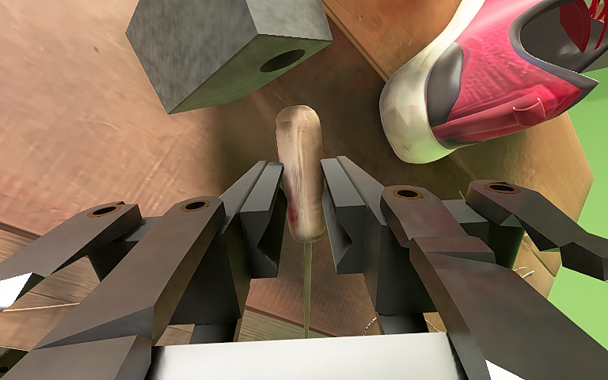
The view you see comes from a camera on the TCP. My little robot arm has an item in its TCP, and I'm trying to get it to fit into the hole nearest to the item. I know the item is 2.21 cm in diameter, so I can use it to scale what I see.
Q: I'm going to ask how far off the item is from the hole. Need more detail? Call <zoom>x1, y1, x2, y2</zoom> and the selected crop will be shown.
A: <zoom>80, 0, 440, 360</zoom>
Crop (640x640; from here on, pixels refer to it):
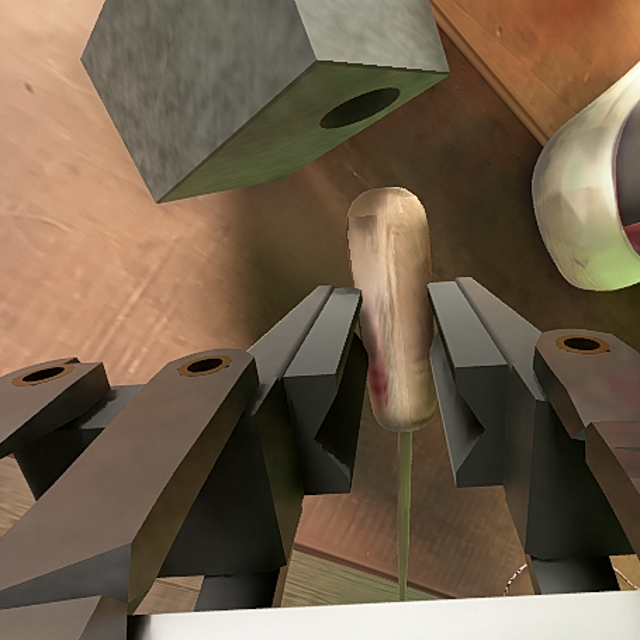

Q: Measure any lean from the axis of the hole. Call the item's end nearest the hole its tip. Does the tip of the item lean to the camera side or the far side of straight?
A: It leans to the camera side, by 2.5°.

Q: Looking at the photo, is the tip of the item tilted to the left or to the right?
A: To the right.

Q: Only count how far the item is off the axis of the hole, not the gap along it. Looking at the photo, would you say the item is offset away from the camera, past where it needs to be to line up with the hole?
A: No

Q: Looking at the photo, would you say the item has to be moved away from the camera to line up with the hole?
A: Yes

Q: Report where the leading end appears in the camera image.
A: (383, 188)

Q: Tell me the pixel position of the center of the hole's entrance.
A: (359, 109)

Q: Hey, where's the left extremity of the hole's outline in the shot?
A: (319, 126)

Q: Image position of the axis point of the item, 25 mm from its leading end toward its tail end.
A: (392, 283)

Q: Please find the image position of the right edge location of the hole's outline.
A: (400, 92)

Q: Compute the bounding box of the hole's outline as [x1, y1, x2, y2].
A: [319, 87, 400, 128]

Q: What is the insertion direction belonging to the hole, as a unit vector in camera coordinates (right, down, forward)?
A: [-0.35, -0.90, -0.27]

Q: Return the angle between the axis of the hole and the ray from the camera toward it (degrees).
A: 76.2

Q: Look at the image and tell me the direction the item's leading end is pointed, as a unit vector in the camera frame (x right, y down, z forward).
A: [-0.09, -0.94, -0.33]

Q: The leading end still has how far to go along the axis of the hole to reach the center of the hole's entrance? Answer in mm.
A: 22.6 mm

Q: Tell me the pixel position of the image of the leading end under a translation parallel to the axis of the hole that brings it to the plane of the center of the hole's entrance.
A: (349, 95)
